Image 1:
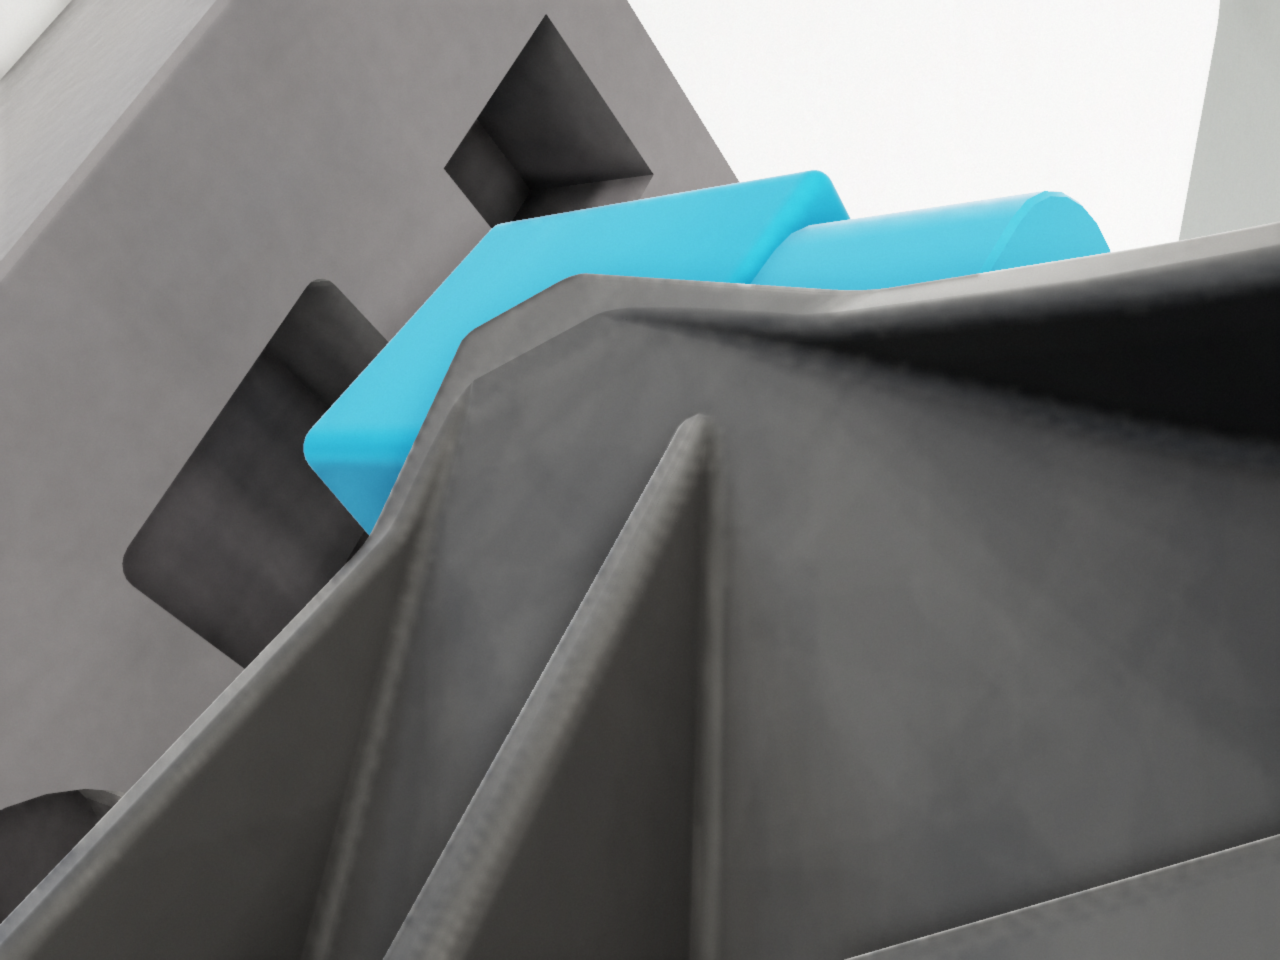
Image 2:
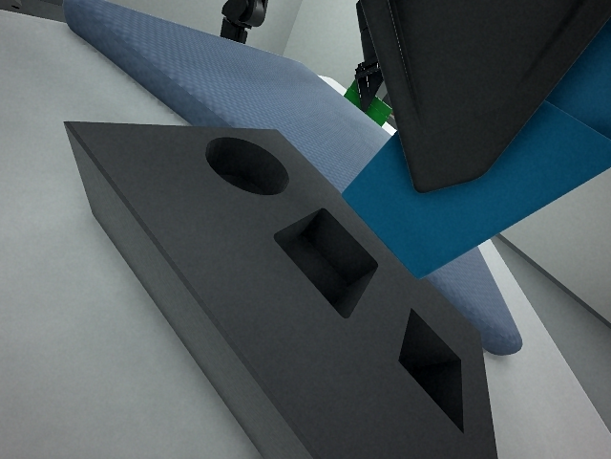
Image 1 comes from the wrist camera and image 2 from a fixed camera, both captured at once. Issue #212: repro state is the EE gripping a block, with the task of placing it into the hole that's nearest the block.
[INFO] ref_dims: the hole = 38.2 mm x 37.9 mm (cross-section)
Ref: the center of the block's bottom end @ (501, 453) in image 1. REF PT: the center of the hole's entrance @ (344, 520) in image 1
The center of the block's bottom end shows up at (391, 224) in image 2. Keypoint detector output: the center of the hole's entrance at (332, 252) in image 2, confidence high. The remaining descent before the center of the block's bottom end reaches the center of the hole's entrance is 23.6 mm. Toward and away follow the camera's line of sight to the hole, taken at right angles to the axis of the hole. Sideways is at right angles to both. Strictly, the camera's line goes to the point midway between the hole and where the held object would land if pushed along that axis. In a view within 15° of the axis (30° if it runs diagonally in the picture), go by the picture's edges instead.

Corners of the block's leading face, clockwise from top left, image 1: (502, 214), (664, 458), (500, 692), (291, 447)
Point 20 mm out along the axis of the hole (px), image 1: (472, 533)
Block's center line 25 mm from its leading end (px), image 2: (462, 165)
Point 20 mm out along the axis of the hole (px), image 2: (366, 221)
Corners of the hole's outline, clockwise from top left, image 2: (270, 235), (323, 206), (379, 264), (346, 322)
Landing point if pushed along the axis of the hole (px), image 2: (348, 258)
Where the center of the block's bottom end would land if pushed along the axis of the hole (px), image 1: (347, 447)

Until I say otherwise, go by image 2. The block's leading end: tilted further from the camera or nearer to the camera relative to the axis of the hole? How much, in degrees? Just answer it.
5 degrees nearer

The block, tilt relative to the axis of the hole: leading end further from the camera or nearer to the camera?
Nearer

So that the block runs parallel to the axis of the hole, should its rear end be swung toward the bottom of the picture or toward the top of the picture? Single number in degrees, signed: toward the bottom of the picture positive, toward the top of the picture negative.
1

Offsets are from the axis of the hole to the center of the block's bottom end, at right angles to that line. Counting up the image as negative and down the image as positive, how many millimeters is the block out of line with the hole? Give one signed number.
+6.1 mm

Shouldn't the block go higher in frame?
Yes

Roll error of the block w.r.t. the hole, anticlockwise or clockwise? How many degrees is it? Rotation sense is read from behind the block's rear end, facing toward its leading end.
9 degrees clockwise

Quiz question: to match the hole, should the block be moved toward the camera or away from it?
Toward it

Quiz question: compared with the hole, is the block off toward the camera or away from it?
Away from it
